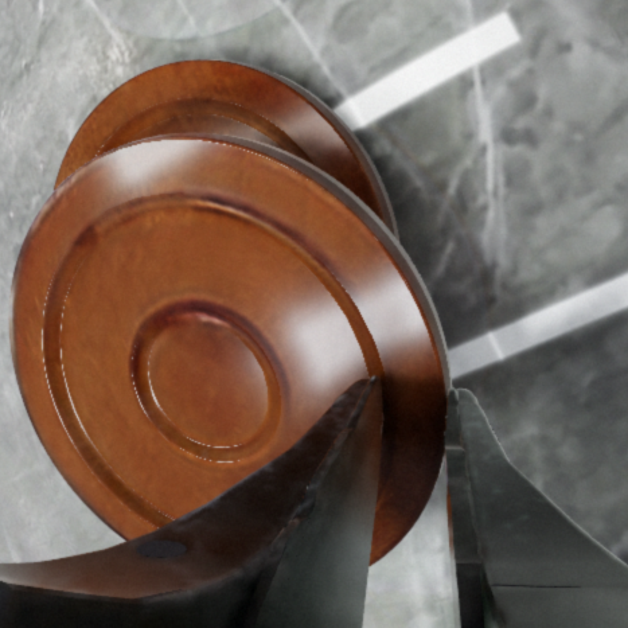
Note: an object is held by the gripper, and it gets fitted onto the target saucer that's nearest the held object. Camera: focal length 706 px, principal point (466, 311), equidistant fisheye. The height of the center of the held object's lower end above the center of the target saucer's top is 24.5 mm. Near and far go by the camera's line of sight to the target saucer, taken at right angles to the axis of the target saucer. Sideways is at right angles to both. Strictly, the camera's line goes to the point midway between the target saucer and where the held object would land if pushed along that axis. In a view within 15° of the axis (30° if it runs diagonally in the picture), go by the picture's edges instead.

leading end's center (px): (217, 375)
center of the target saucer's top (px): (194, 270)
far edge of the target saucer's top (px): (74, 347)
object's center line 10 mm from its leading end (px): (198, 392)
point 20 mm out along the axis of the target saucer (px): (152, 288)
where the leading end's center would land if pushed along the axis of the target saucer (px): (263, 342)

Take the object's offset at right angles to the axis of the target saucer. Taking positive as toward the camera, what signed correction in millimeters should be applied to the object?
-8.5 mm

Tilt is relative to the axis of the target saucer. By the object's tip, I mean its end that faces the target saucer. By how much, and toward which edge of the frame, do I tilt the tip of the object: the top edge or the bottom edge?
3.7° toward the bottom edge

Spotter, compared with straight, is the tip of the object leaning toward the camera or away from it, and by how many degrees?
Away from the camera, 2.0°

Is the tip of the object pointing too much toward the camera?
No

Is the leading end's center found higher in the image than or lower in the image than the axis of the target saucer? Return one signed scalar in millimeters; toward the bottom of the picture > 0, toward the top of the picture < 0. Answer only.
+25.6

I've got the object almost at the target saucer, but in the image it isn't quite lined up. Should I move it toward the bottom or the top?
top
